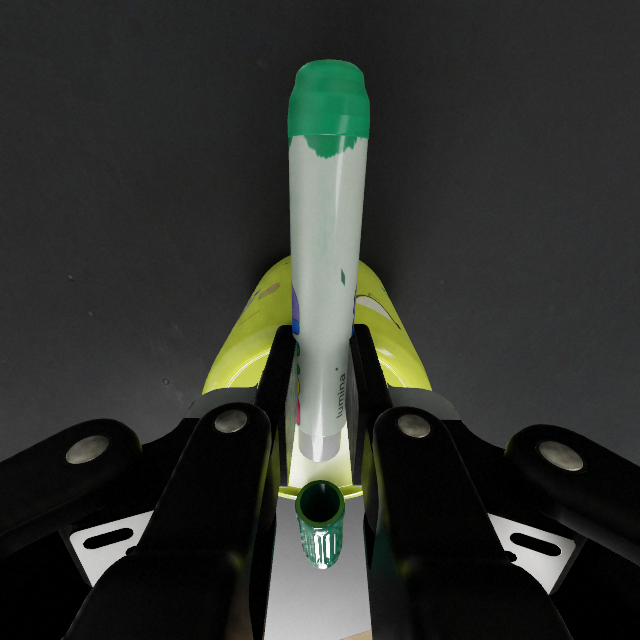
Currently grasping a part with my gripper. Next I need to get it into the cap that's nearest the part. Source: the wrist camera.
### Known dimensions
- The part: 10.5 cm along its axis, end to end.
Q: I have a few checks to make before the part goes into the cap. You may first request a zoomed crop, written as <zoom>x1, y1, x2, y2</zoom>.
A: <zoom>170, 300, 450, 580</zoom>
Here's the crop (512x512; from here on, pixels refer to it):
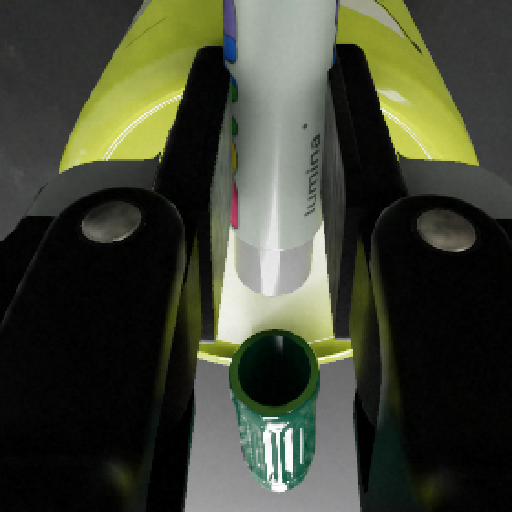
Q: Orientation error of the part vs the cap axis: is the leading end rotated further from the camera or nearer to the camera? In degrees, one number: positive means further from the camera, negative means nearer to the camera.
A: 0
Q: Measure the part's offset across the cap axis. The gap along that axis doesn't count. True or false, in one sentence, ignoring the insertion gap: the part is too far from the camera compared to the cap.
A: False, it is not too far from the camera.
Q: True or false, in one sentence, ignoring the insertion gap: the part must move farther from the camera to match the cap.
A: True, it must move farther from the camera.
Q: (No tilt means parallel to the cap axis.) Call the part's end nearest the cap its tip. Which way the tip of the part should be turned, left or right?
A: It should be turned to the right.
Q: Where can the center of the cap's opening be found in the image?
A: [274, 369]
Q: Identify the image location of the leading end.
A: [271, 293]
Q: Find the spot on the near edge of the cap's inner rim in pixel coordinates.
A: [276, 406]
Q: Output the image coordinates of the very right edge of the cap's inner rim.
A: [310, 366]
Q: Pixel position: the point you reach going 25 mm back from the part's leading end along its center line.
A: [274, 185]
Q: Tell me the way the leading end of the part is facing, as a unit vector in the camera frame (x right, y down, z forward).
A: [-0.02, 0.90, 0.43]
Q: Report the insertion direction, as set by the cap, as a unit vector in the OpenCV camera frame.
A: [0.04, 0.90, 0.44]
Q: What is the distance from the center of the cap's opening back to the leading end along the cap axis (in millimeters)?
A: 23.9
